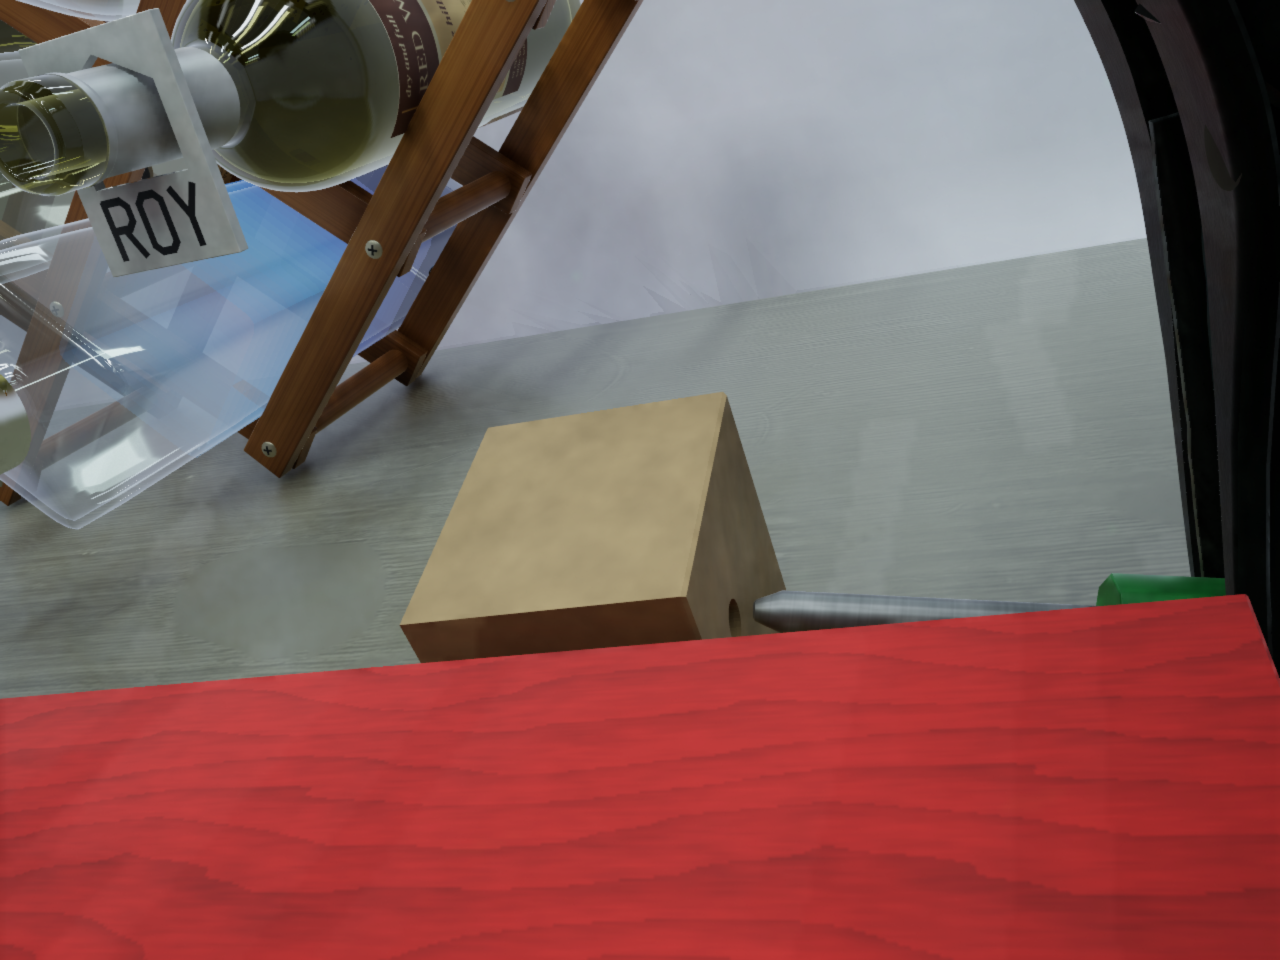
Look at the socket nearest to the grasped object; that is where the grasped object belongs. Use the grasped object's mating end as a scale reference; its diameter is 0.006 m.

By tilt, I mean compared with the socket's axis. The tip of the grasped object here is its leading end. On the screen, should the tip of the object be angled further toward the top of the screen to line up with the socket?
No
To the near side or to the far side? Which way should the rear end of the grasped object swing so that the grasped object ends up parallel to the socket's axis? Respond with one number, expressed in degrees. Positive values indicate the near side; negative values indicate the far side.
13
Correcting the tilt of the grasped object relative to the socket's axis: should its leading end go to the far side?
yes
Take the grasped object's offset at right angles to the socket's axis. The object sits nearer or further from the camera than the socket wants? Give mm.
Further, 1.4 mm.
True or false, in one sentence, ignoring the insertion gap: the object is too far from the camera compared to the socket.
True, it is too far from the camera.
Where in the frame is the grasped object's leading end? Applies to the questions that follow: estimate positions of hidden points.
(753, 610)
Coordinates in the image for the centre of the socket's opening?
(735, 622)
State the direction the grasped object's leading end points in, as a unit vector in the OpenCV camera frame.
[-0.99, -0.04, 0.11]
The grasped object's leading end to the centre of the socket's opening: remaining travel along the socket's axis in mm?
2.4 mm
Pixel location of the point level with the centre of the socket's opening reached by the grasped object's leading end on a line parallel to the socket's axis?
(736, 611)
